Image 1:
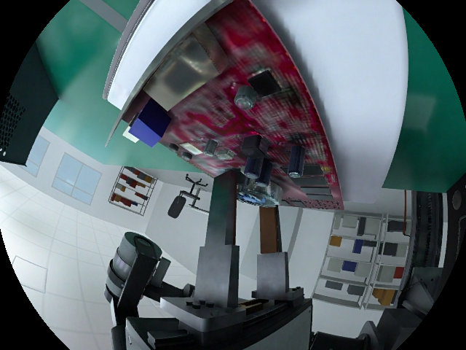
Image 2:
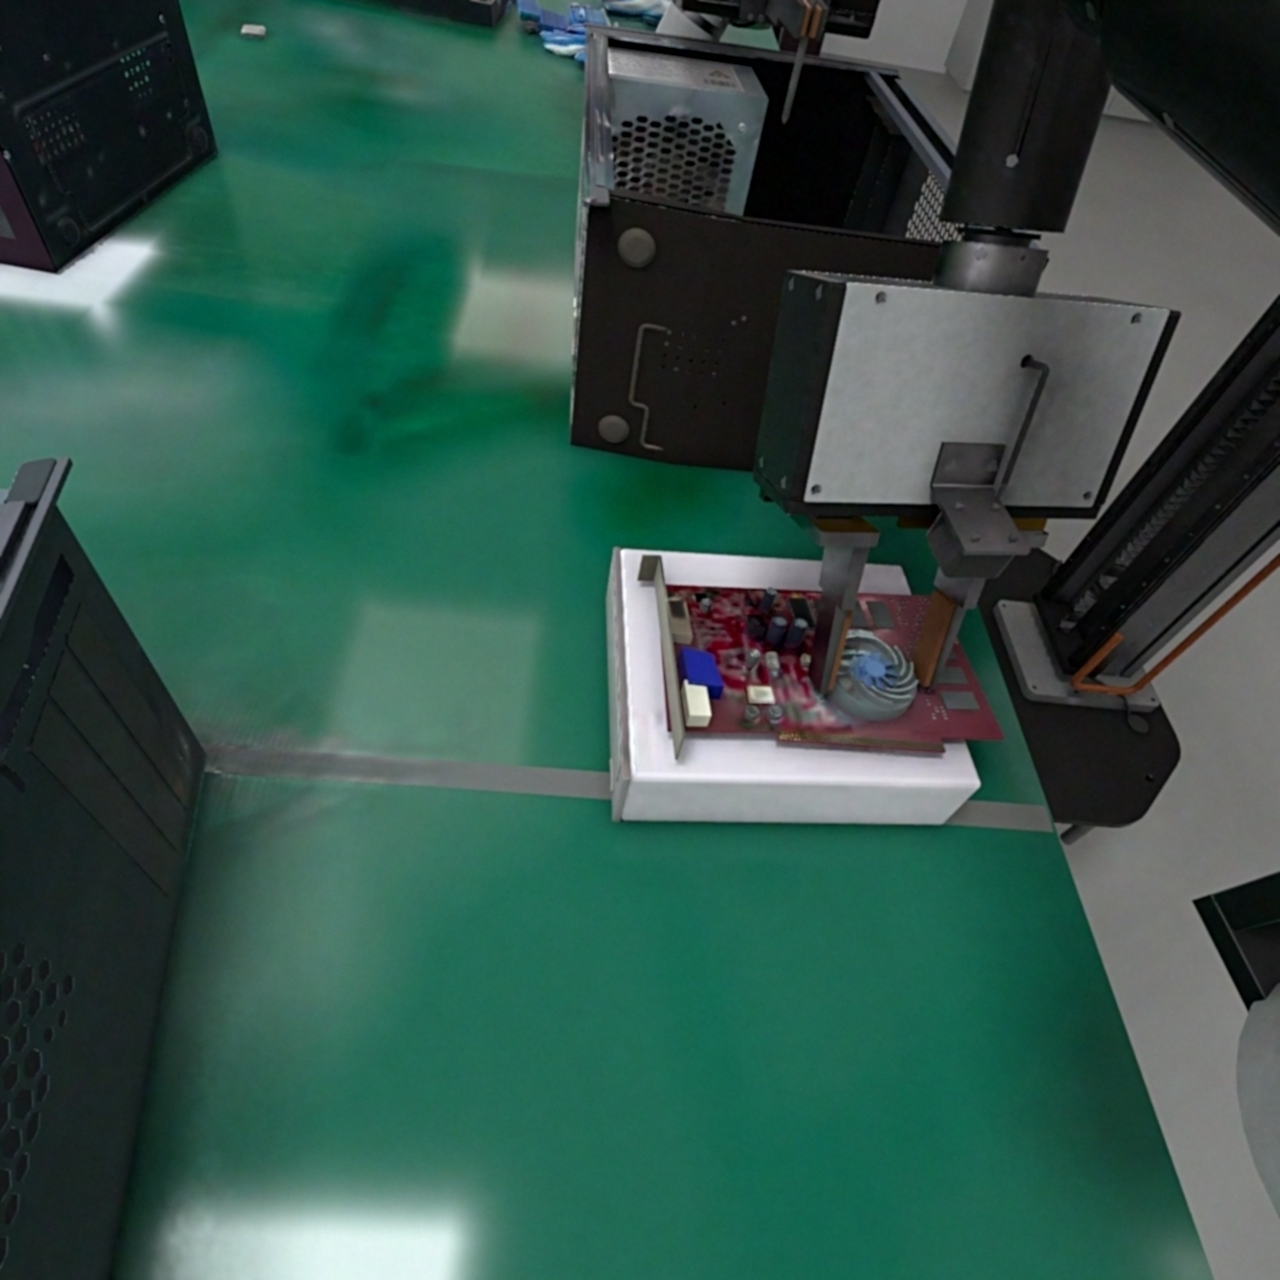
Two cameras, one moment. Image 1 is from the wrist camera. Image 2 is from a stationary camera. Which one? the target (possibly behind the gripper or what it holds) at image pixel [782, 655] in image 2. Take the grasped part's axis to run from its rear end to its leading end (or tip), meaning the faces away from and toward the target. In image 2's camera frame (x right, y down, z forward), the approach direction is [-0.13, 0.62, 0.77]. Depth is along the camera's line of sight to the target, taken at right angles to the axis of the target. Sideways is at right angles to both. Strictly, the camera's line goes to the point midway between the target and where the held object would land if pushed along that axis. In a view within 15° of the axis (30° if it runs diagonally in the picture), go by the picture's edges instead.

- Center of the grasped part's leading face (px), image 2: (815, 663)
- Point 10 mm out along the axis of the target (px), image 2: (787, 643)
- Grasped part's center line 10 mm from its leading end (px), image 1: (249, 184)
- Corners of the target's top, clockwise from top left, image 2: (613, 545), (901, 564), (982, 785), (622, 777)
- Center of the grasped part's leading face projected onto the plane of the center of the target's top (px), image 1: (255, 161)
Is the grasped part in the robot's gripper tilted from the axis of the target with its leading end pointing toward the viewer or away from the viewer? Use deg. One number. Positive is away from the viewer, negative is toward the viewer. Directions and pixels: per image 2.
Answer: -2
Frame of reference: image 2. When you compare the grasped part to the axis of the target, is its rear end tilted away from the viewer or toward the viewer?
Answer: Away
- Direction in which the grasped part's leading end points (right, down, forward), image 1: [0.27, -0.91, 0.31]
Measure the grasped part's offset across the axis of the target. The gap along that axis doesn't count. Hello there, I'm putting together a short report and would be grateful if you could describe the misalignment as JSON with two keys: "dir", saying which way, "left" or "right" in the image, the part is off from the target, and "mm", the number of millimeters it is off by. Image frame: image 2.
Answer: {"dir": "right", "mm": 16.9}
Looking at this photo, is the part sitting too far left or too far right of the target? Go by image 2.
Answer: It's sitting too far right.
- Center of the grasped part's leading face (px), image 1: (253, 169)
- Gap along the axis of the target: 6.0 mm
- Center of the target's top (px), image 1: (256, 148)
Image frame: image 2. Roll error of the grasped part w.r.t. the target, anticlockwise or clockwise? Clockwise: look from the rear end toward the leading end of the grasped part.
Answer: Anticlockwise
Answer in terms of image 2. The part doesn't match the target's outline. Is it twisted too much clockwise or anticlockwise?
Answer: anticlockwise
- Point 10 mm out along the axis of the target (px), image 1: (251, 164)
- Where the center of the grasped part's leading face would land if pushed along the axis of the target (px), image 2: (812, 670)
